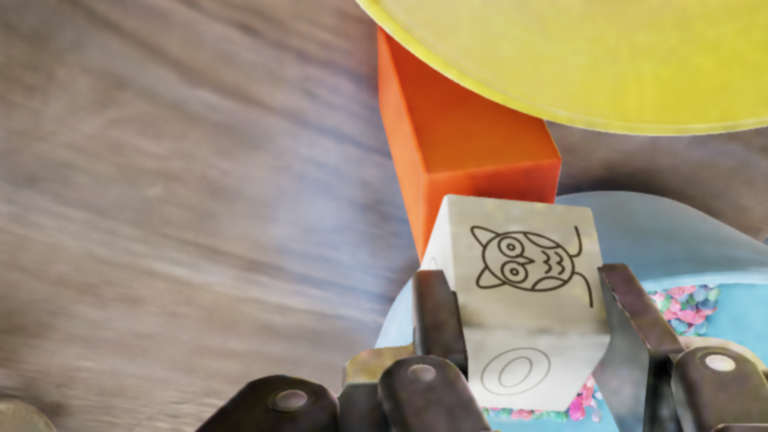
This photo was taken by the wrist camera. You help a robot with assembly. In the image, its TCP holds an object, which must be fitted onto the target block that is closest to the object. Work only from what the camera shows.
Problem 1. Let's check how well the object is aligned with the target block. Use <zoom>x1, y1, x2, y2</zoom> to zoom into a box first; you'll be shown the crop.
<zoom>330, 90, 650, 410</zoom>
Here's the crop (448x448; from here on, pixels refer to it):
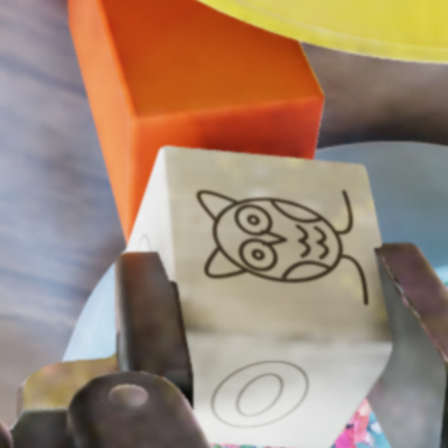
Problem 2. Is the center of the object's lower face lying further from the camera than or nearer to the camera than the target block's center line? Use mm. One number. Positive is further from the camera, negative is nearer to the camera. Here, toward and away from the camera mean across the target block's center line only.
0.8
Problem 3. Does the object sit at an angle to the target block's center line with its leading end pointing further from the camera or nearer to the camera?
Nearer
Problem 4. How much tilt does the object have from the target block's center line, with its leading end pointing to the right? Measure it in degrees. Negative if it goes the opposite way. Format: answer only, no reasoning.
10
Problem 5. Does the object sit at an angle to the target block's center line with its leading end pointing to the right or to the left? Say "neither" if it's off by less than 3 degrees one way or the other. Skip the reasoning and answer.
Right
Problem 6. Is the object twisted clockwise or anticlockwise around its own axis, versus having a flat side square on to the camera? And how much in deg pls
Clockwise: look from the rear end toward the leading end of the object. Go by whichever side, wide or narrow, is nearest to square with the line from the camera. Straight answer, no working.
19 degrees clockwise
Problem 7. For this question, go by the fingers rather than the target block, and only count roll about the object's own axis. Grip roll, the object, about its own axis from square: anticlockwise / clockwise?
Clockwise
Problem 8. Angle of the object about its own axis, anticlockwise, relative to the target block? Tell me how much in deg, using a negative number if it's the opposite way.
-9
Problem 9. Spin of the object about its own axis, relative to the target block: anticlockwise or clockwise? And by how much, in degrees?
9 degrees clockwise
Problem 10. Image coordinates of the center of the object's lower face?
(236, 216)
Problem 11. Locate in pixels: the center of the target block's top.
(223, 179)
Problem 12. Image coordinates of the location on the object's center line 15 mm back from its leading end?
(247, 302)
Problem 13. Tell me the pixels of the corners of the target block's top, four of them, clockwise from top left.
(131, 119), (328, 95), (304, 232), (127, 255)
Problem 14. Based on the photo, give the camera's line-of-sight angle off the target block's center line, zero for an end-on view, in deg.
47
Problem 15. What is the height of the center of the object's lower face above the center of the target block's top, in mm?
7.1
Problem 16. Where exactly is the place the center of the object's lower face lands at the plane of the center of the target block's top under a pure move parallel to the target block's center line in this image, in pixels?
(224, 182)
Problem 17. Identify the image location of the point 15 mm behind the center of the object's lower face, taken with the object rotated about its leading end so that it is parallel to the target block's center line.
(264, 293)
